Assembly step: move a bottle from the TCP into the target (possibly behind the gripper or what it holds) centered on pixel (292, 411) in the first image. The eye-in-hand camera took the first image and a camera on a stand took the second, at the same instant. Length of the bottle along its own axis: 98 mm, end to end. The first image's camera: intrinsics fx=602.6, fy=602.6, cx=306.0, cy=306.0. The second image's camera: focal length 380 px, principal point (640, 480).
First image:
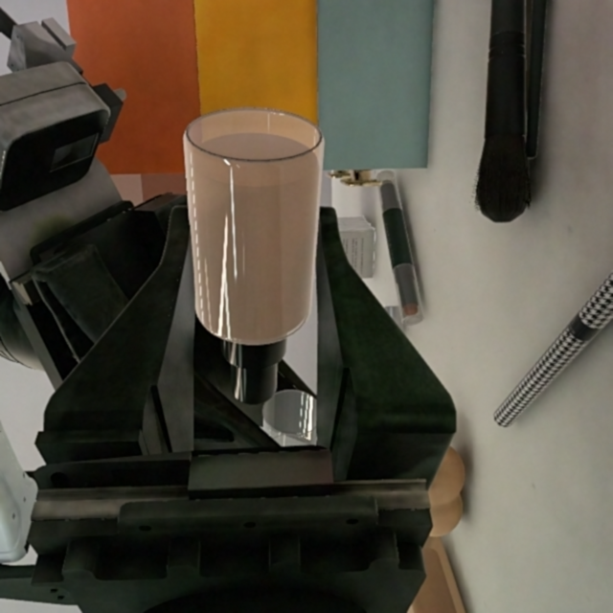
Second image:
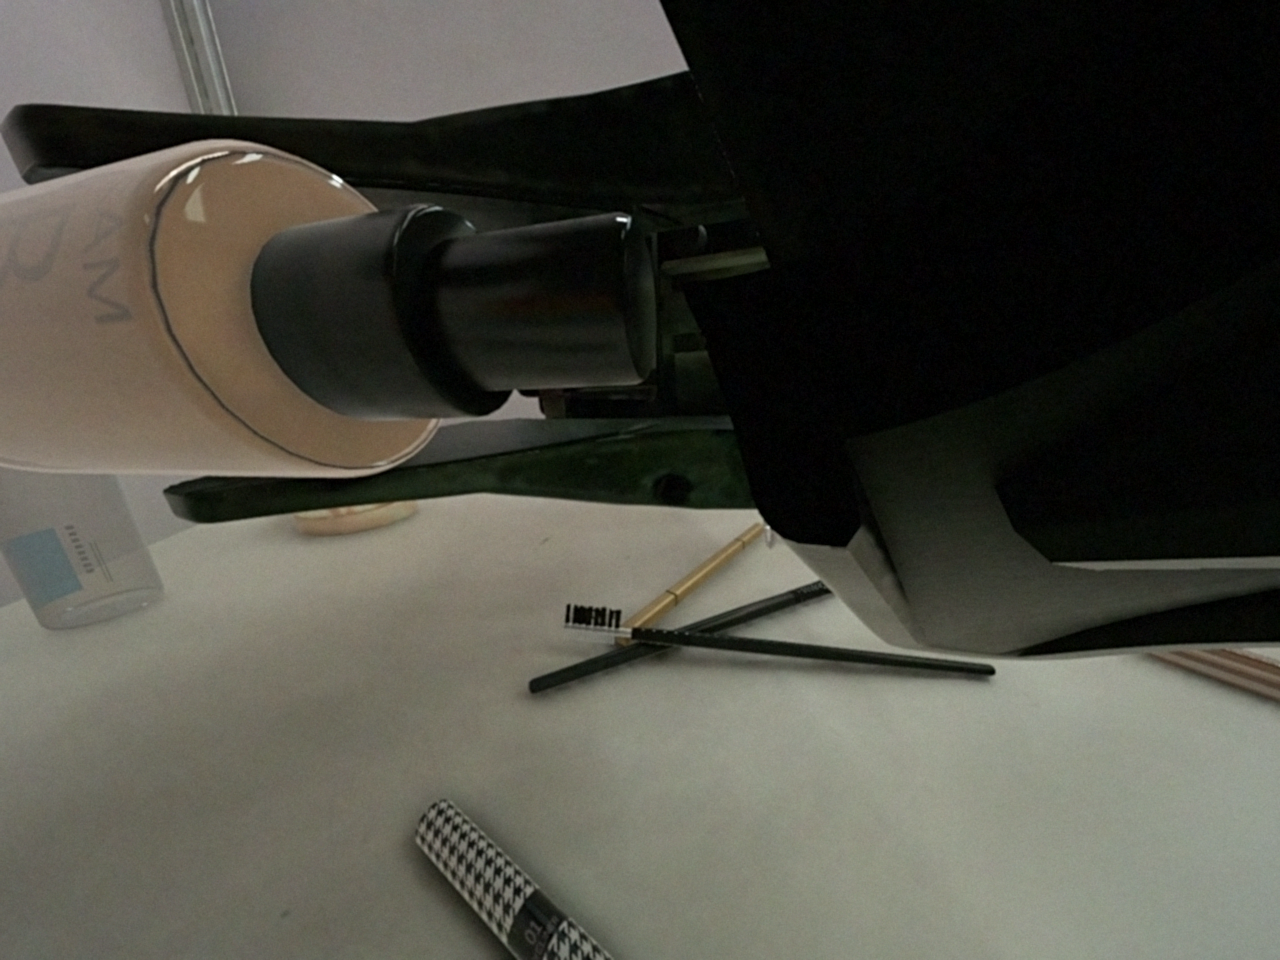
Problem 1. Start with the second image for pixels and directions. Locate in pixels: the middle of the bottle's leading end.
(644, 304)

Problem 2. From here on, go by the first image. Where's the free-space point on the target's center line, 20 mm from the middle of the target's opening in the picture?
(296, 374)

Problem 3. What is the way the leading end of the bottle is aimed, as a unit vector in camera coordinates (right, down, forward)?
[-0.06, 0.79, 0.61]

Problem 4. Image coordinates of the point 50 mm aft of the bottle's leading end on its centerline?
(254, 277)

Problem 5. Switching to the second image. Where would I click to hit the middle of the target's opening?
(767, 441)

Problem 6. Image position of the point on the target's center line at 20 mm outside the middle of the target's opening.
(592, 446)

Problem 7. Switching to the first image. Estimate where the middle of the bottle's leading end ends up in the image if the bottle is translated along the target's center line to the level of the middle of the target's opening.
(253, 412)

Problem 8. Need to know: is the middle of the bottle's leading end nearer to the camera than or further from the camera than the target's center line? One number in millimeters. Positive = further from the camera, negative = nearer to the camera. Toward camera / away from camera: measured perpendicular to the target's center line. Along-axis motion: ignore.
-1.7

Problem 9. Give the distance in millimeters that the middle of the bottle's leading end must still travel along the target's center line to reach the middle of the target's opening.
12.5 mm

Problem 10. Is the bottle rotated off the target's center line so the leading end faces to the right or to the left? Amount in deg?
right, 1.4 degrees

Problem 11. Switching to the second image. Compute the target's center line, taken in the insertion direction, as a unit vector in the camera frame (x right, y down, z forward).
[0.97, 0.00, -0.26]

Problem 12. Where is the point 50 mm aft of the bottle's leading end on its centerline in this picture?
(282, 338)

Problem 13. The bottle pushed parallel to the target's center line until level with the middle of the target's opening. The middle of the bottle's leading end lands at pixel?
(770, 288)

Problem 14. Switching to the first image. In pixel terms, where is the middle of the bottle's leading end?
(253, 390)

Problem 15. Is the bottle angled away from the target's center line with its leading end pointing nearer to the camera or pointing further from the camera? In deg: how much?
nearer, 1.4 degrees

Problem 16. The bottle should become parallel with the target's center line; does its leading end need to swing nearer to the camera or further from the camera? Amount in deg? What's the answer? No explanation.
further, 1.4 degrees

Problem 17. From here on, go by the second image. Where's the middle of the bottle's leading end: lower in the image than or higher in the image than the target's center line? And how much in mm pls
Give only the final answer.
higher, 14.9 mm

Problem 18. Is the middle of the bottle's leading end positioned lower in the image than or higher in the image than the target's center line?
higher
